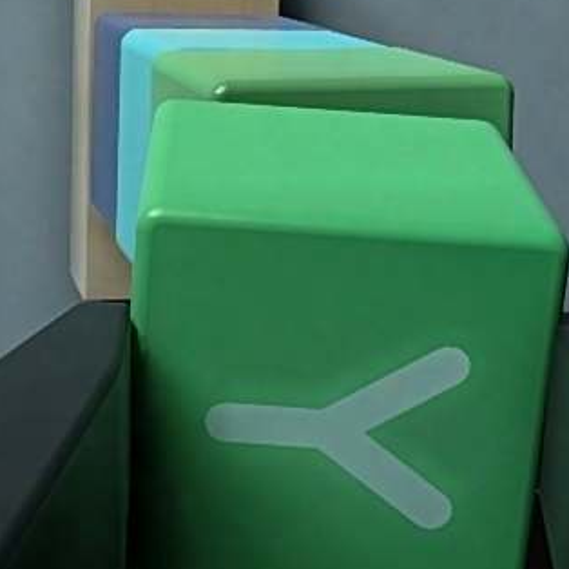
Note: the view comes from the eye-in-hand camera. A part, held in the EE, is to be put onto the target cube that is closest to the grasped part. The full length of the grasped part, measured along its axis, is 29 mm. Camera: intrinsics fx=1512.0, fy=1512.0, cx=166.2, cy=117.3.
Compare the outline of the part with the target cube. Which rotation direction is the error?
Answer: Clockwise
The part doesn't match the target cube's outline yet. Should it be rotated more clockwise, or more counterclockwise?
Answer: It should be rotated more counterclockwise.
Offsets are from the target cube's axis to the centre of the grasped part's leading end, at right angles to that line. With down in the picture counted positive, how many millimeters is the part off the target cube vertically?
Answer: 1 mm
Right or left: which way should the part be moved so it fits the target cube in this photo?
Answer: right
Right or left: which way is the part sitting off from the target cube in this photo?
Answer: left
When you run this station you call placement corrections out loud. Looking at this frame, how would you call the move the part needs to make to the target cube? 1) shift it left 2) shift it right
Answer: 2
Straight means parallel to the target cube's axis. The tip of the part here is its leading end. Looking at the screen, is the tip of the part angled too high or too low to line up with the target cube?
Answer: Too high
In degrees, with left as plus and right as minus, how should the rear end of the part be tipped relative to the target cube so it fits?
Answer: -13°
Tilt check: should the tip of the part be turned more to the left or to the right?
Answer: left
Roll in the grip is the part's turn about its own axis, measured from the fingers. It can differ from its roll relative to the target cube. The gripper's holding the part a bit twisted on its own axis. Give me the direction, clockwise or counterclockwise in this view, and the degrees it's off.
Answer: Clockwise, 3°
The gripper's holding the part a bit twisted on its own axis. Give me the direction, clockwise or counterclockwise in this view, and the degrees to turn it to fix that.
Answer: Counterclockwise, 3°
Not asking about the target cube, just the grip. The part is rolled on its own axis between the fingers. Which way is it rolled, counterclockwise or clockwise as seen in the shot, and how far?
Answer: Clockwise, 3°
